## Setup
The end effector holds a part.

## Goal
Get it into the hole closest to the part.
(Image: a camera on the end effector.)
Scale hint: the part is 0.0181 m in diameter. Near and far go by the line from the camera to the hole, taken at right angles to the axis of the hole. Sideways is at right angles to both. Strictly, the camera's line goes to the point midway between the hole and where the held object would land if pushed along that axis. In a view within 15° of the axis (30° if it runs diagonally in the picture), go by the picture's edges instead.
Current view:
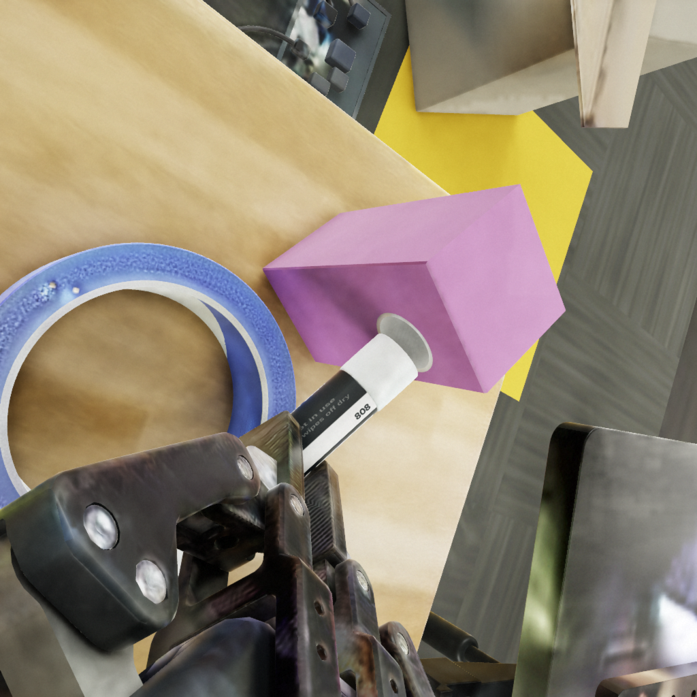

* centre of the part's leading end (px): [398, 355]
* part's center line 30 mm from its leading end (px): [327, 418]
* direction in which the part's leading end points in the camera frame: [0.73, -0.65, 0.21]
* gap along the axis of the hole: 2.8 mm
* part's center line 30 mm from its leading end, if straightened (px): [331, 415]
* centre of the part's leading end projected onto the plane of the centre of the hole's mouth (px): [403, 349]

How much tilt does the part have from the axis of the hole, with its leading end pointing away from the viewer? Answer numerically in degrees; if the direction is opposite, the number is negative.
-14

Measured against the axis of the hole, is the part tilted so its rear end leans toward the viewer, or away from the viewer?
away

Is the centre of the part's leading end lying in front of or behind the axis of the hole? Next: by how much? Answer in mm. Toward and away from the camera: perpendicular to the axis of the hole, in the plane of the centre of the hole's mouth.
behind, 2.9 mm
